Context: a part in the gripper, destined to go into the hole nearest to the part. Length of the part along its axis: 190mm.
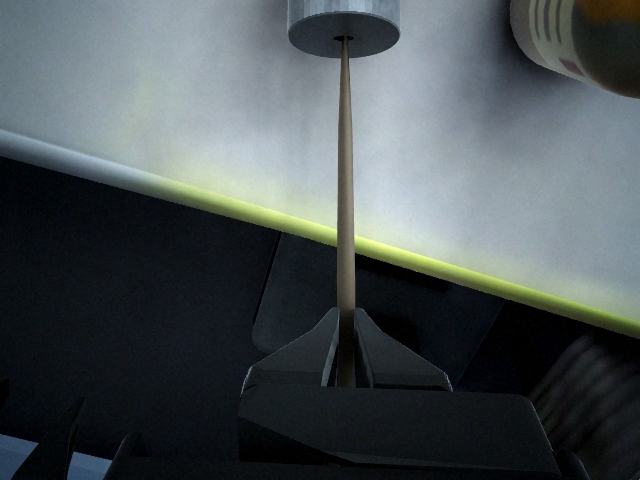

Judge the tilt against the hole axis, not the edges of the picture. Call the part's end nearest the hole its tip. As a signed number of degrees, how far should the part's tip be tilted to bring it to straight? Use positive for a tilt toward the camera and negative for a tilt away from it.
-5°
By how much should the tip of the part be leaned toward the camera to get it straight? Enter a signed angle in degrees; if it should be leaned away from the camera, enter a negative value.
-5°
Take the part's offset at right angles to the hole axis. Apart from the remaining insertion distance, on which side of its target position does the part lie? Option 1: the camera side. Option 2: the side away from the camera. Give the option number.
1
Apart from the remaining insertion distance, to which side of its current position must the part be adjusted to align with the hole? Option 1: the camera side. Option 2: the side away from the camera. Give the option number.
2
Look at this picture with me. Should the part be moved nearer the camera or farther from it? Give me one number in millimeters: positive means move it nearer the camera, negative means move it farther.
-3 mm
